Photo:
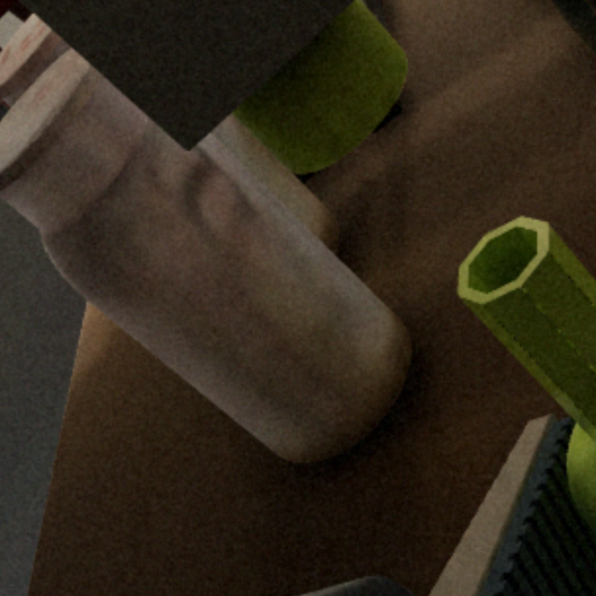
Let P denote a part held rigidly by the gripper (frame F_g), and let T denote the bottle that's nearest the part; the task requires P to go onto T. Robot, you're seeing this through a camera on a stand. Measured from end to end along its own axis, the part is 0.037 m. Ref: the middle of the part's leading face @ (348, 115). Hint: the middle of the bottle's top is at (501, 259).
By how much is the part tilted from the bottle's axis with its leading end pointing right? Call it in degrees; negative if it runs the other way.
0
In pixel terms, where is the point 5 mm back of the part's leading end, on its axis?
(317, 81)
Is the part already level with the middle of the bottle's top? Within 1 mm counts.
no
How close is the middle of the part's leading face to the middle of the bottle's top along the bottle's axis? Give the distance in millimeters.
26.5 mm
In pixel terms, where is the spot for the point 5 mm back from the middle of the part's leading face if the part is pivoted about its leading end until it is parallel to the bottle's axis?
(317, 81)
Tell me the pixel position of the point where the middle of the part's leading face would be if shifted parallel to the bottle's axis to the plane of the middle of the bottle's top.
(489, 270)
